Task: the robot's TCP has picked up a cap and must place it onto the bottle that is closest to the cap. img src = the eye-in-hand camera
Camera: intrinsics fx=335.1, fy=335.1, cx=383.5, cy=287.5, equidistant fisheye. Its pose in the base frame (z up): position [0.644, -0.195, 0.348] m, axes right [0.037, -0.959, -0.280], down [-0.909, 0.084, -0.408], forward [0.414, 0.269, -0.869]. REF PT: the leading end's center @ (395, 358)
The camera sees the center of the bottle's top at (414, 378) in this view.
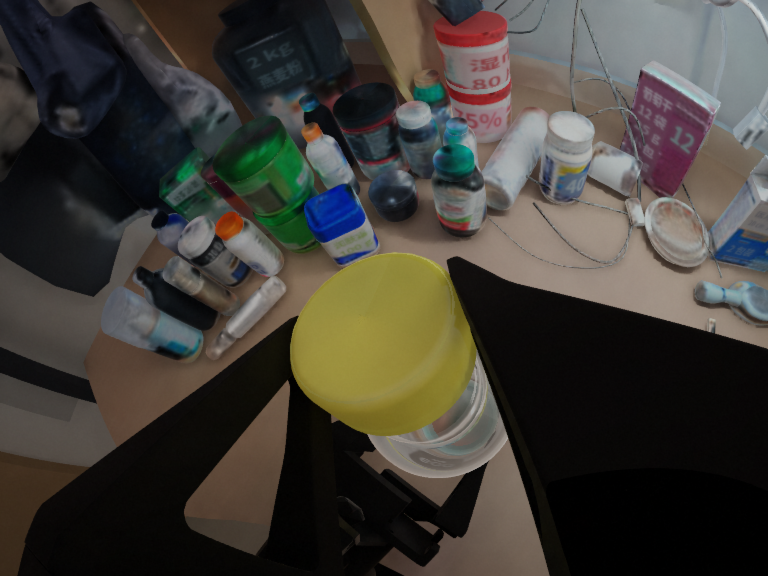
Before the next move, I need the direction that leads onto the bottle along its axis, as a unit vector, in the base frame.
[0.00, 0.00, -1.00]
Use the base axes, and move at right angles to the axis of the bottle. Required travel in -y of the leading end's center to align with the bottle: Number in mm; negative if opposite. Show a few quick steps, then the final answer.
Move right ≈ 2.4 mm, along [0.04, -1.00, 0.00]
Move down in the image ≈ 3.4 mm, along [-1.00, -0.04, 0.00]
y: 2.4 × -1.0 + 3.4 × -0.04 = -2.5 mm
Answer: 2.5
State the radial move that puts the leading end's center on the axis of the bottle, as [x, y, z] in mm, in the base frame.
[-3.3, -2.5, 0.0]
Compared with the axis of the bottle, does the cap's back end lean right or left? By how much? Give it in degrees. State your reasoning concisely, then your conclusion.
Leading end at (395, 358)
10 mm back along its center line: (379, 337)
If it were straight, that would be at (384, 348)
The difference has a component of 5.6 px left
At about 4.2 px/mm, that's 5.6 / 4.2 = 1.3 mm
Its back end leans asin(1.3 / 10) = 7° that way, so its leading end points right
Answer: left, 7 degrees
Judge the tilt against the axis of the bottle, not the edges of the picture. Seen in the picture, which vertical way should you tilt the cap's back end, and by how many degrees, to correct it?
Down, 17°
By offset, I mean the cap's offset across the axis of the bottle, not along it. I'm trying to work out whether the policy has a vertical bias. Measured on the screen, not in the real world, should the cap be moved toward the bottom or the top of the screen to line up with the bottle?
Bottom
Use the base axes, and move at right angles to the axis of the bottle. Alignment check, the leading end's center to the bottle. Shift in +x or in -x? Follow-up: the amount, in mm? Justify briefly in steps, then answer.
Move right ≈ 2.4 mm, along [0.04, -1.00, 0.00]
Move down in the image ≈ 3.4 mm, along [-1.00, -0.04, 0.00]
x: 2.4 × 0.04 + 3.4 × -1.0 = -3.3 mm
Answer: -x, 3.3 mm
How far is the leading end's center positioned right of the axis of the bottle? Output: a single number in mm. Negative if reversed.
-2.4
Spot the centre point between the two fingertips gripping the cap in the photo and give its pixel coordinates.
(379, 307)
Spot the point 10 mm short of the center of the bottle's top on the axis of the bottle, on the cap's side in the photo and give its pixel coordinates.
(407, 372)
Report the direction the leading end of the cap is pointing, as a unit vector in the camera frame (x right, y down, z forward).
[0.39, 0.63, 0.67]
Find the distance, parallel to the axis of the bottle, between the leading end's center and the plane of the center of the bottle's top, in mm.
Unclear when looking along the axis: probably 6 to 17 mm. A look from the side would help.
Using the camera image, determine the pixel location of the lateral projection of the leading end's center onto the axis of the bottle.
(405, 370)
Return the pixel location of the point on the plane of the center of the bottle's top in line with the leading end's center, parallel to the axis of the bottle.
(406, 367)
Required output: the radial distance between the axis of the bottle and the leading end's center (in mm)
4.2 mm
